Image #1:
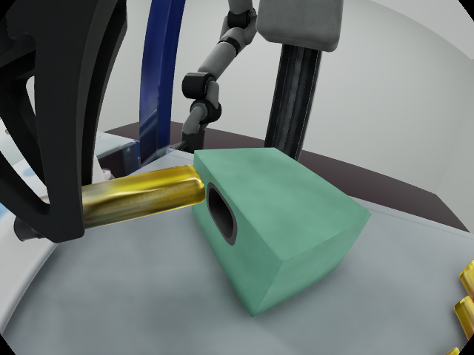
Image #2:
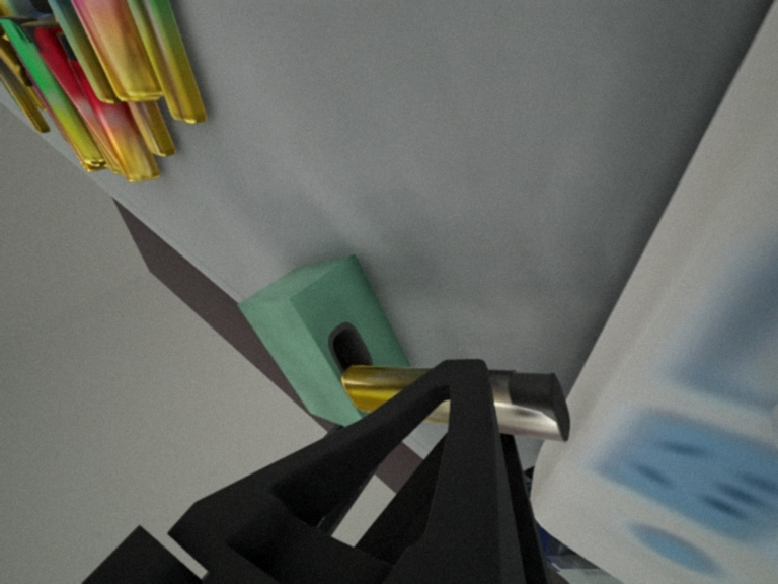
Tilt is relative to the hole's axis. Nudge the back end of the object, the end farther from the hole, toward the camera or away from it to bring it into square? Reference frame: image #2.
Toward the camera
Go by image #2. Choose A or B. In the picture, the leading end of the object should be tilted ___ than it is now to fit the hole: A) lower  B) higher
B
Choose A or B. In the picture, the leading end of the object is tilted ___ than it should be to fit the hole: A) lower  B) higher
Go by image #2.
A
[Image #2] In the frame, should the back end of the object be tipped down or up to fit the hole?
down
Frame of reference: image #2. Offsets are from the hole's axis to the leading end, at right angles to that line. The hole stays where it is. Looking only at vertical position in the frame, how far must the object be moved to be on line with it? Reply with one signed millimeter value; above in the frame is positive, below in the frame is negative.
+13.8 mm
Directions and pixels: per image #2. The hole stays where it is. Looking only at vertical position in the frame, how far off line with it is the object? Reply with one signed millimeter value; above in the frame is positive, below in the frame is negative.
-13.8 mm
